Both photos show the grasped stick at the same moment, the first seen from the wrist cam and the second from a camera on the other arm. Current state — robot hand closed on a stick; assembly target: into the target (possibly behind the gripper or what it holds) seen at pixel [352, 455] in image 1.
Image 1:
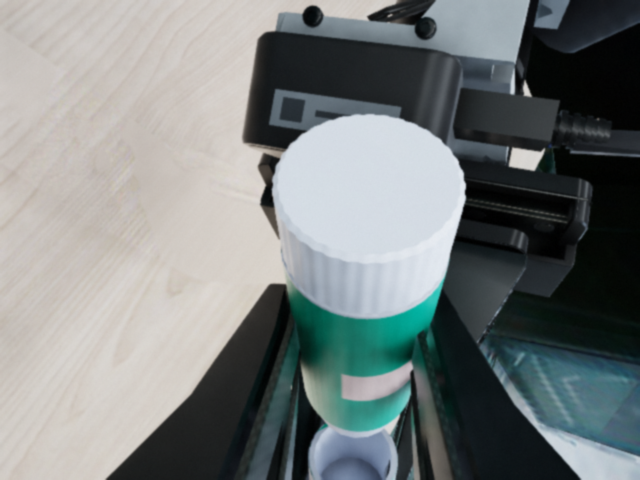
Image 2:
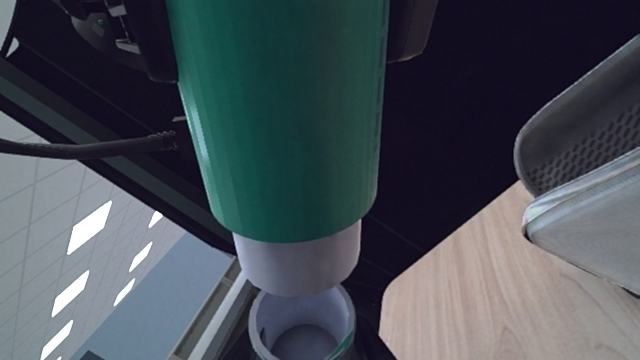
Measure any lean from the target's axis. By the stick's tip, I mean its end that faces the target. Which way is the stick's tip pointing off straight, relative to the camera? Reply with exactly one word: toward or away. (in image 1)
away

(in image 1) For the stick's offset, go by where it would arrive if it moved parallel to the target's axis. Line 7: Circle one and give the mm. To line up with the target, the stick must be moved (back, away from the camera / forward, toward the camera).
Forward, toward the camera, 2.8 mm
